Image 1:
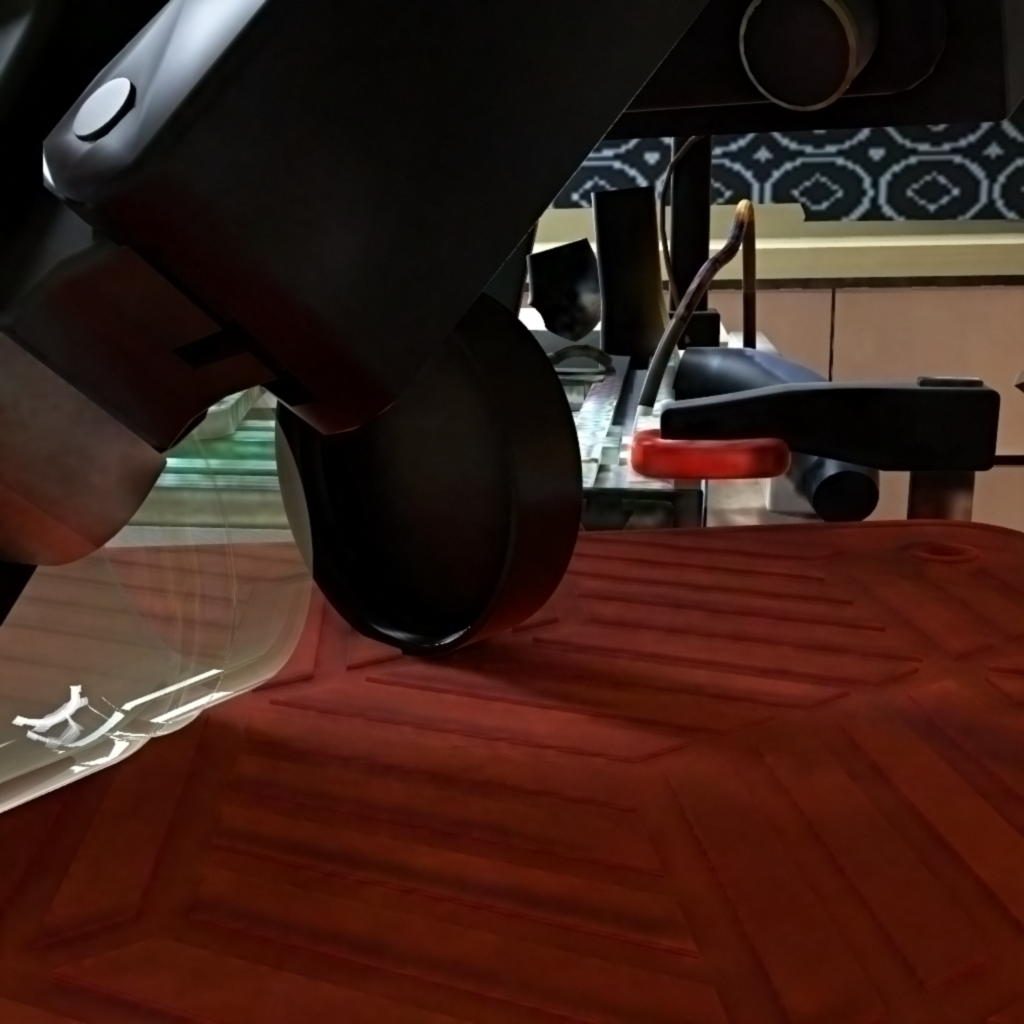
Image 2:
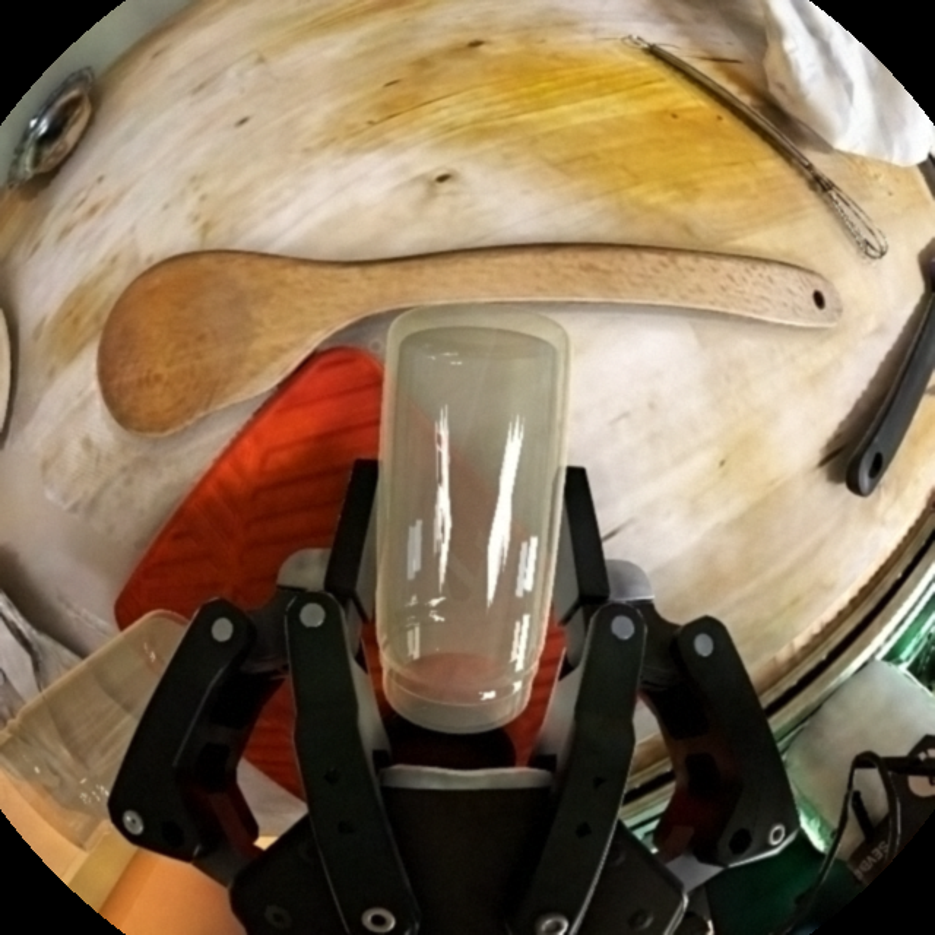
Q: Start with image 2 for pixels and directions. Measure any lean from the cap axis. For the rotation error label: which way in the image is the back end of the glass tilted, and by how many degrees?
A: Left, 5°
